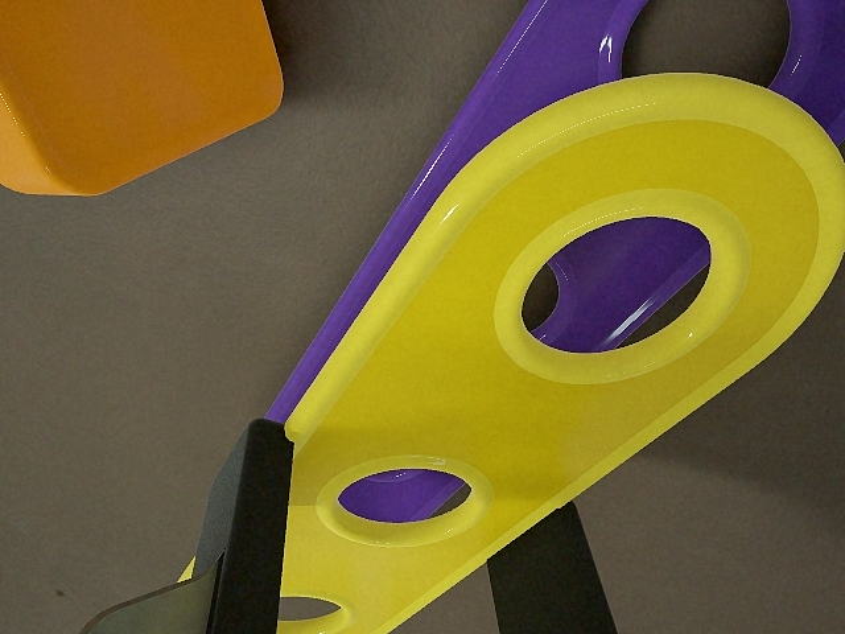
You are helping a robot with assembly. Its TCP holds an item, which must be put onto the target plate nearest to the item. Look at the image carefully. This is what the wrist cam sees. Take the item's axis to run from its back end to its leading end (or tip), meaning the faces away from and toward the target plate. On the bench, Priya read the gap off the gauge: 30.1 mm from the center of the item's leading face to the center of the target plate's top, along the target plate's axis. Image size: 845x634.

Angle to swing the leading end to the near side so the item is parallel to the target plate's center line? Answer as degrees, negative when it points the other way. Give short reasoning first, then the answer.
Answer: If it were straight, the item would be seen about 52° from end-on
It's seen about 59° from end-on
Its back end leans 59 - 52 = 7° to the far side, so its leading end points to the near side
Answer: -7
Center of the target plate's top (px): (429, 379)
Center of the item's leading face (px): (404, 487)
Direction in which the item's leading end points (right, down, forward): [-0.08, -0.67, 0.73]
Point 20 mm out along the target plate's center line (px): (415, 447)
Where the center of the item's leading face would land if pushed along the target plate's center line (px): (428, 377)
